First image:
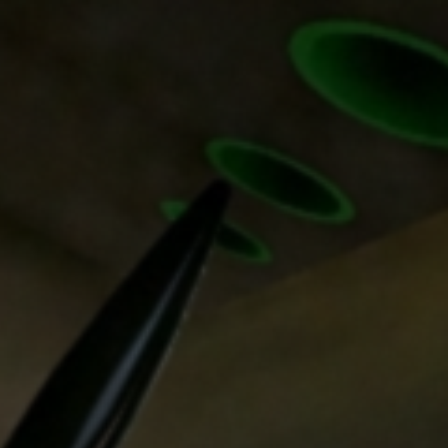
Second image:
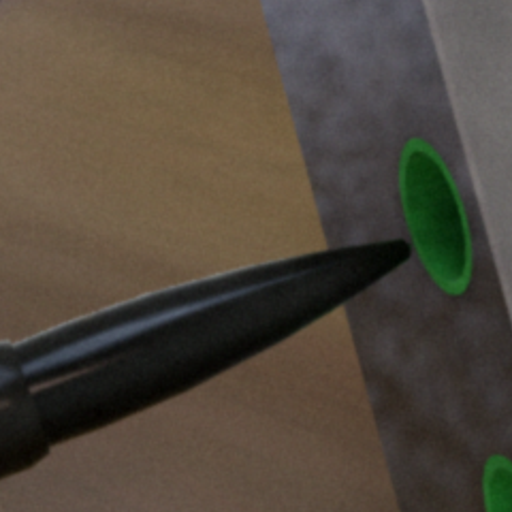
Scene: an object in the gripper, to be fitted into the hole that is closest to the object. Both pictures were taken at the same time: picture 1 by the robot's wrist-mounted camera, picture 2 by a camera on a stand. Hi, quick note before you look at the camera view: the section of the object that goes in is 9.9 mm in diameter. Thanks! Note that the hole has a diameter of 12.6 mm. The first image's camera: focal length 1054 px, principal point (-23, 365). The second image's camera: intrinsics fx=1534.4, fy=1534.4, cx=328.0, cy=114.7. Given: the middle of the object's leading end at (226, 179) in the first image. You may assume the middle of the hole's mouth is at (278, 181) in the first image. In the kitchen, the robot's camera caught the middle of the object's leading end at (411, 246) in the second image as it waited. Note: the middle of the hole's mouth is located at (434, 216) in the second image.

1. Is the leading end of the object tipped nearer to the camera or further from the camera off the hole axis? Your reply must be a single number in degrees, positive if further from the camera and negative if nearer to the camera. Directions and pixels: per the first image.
-5

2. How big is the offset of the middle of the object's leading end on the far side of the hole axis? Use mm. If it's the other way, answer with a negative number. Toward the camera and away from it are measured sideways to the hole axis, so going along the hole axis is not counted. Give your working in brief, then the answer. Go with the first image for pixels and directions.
The first image: leading end at (226, 179), hole at (278, 181)
The second image: leading end at (411, 246), hole at (434, 216)
Let g be the gap along the axis, d the offset away from the first image's camera, and s the offset to the right in the first image
s ≈ -4.4 mm
In the first image it looks 1.9 mm out along the axis: 0.96 g + 0.28 d + 0.01 s = 1.9
In the second image it looks 2.1 mm across the axis (down is positive): 1.0 d - 0.05 s = 2.1
Solving: g = 1.5 mm, d = 1.9 mm
Answer: 1.9

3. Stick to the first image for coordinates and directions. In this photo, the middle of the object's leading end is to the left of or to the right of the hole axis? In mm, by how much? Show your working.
Leading end at (226, 179), hole at (278, 181)
Gap along the axis ≈ 1.4 mm
Pushed straight in, it lands at (233, 166)
Its miss has a component of 46.5 px to the left
Scale that way ≈ 10.58 px/mm
Offset = 46.5 / 10.58 = 4.4 mm
Answer: Left, 4.4 mm
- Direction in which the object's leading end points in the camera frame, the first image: [0.52, -0.85, -0.08]
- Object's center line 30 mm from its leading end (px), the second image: (114, 363)
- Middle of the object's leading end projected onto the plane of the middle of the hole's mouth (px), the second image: (424, 242)
